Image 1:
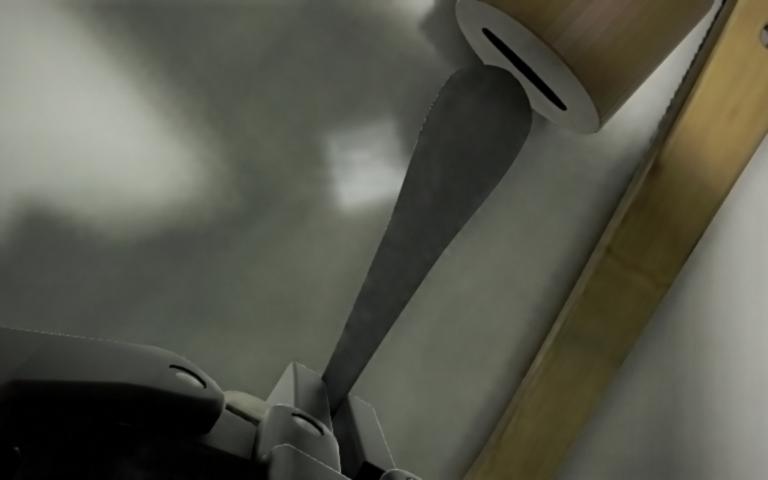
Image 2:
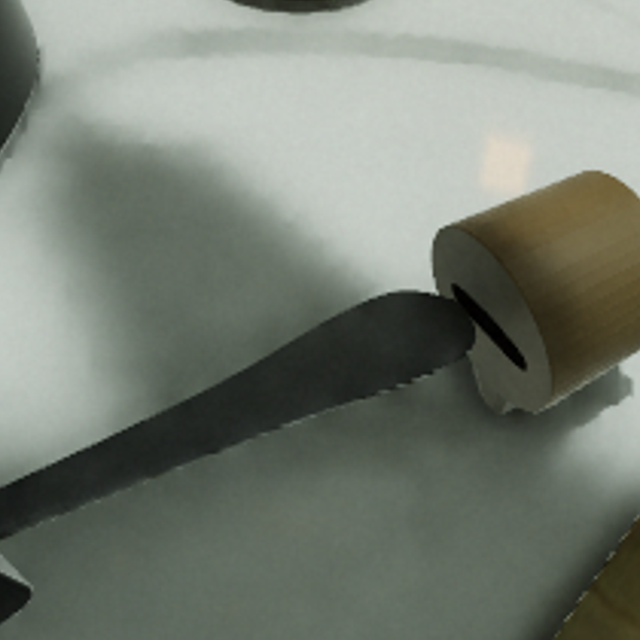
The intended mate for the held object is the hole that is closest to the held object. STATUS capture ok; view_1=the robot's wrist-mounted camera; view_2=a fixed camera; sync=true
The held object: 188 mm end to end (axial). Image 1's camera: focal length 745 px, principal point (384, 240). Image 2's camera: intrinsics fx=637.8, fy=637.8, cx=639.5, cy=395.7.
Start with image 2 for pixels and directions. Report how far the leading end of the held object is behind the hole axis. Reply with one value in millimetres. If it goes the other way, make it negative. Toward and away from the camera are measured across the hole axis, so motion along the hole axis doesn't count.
-3

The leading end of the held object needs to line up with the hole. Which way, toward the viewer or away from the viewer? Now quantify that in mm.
3 mm away

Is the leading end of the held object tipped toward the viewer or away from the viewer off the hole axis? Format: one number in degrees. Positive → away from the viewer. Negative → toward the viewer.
+19

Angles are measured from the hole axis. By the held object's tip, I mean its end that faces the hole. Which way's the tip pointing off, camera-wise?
Away from the camera.
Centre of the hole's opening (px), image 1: (524, 69)
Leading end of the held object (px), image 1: (507, 72)
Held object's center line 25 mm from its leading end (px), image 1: (456, 163)
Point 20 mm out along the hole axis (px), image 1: (466, 132)
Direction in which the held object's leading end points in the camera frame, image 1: [0.48, -0.85, 0.24]
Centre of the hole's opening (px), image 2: (488, 325)
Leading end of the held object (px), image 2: (459, 307)
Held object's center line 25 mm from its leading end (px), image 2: (360, 354)
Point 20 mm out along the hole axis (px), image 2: (405, 366)
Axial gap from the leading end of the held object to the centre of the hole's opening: 5 mm
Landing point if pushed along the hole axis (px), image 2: (479, 297)
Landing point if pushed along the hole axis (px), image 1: (522, 55)

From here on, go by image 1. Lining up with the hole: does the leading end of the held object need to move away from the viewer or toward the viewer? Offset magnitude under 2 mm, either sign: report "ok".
Away

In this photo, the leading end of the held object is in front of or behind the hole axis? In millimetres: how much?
6 mm in front
